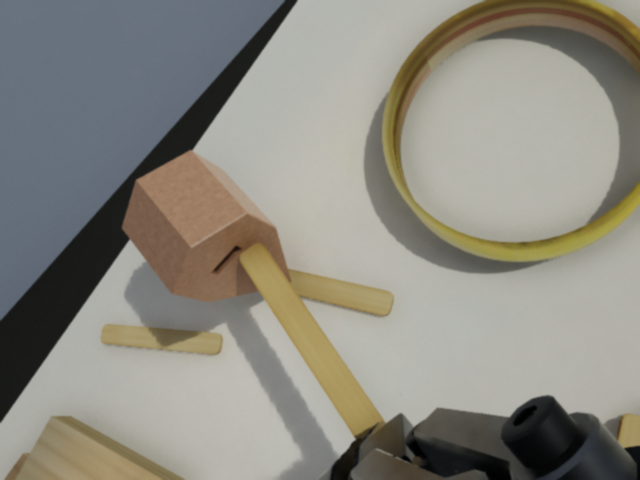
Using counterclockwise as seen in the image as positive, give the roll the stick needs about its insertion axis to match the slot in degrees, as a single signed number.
13.0

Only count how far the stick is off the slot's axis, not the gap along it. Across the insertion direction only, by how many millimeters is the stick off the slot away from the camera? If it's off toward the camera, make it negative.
+2 mm

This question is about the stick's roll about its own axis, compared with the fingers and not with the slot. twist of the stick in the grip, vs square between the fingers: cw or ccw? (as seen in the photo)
cw

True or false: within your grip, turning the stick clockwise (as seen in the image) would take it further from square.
True

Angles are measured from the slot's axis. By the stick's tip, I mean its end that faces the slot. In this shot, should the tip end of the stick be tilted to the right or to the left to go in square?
It should be tilted to the left.

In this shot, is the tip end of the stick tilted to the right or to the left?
It's tilted to the right.

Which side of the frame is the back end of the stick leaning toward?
Left

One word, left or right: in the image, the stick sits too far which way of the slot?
right
